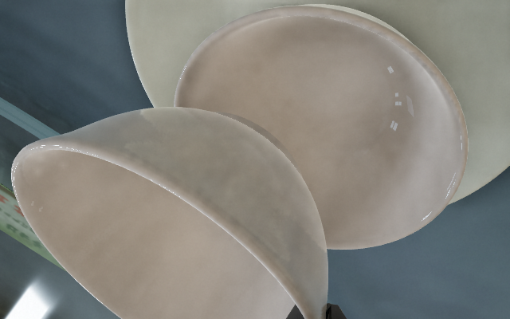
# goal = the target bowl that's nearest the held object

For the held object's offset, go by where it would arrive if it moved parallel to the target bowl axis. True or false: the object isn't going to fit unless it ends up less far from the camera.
True
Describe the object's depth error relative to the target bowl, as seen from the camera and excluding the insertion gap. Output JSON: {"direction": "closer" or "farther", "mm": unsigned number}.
{"direction": "farther", "mm": 8.7}
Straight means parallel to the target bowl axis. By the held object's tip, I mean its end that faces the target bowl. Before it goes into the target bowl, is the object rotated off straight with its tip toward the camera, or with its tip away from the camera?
It's rotated with its tip toward the camera.
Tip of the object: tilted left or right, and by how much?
Right by 9°
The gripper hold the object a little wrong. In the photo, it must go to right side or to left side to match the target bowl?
Right side
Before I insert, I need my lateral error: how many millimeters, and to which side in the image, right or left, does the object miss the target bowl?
20.5 mm, left
